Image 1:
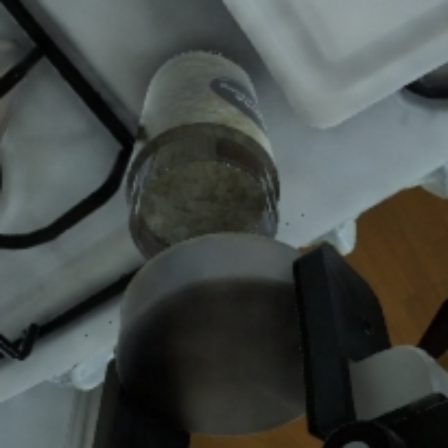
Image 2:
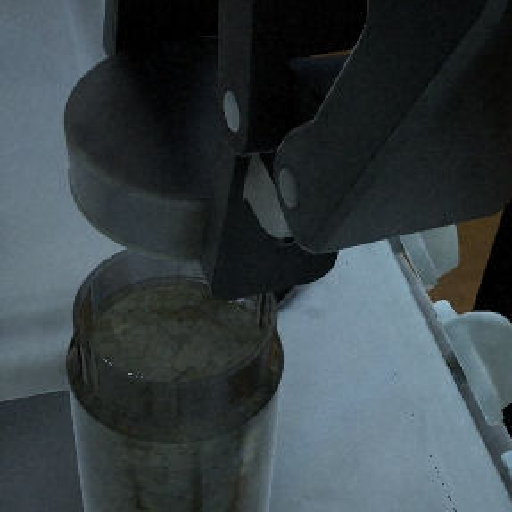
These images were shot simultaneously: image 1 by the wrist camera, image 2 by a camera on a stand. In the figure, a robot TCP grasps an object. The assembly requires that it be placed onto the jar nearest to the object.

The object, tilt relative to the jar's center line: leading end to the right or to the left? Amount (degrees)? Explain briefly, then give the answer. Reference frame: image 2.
Leading end at (205, 172)
10 mm back along its center line: (204, 128)
If it were straight, that would be at (206, 128)
The difference has a component of 2.4 px to the left
At about 6.07 px/mm, that's 2.4 / 6.07 = 0.4 mm
Its back end leans asin(0.4 / 10) = 2° that way, so its leading end points to the right
=> right, 2°
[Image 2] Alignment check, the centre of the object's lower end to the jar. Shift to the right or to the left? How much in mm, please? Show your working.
Leading end at (205, 172), jar at (177, 308)
Gap along the axis ≈ 32.7 mm
Pushed straight on, it lands at (203, 296)
Its miss has a component of 26.3 px to the right
Scale that way ≈ 5.26 px/mm
Offset = 26.3 / 5.26 = 5.0 mm
=> left, 5.0 mm
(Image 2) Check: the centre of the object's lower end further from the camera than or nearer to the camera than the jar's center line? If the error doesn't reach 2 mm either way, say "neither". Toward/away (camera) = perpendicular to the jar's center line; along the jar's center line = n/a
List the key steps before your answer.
Image 2: leading end at (205, 172), jar at (177, 308)
Image 1: leading end at (228, 322), jar at (203, 223)
Let g be the gap along the axis, d the offset away from image 2's camera, and s the offset to the right in image 2
s ≈ 5.0 mm
In image 2 it looks 23.9 mm out along the axis: 0.66 g + 0.76 d - 0.01 s = 23.9
In image 1 it looks 20.9 mm out along the axis: 0.55 g - 0.3 d + 0.78 s = 20.9
Solving: g = 32.6 mm, d = 3.2 mm
=> further
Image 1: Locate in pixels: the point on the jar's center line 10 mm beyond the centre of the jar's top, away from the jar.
(203, 246)
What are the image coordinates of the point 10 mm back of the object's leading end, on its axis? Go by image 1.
(230, 356)
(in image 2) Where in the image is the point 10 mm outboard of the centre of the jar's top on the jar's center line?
(176, 273)
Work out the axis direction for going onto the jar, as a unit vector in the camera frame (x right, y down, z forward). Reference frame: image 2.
[-0.18, 0.67, 0.72]
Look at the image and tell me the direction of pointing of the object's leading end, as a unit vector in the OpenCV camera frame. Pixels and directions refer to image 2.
[-0.14, 0.68, 0.72]
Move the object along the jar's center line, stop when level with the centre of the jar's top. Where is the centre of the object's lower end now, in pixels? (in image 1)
(222, 234)
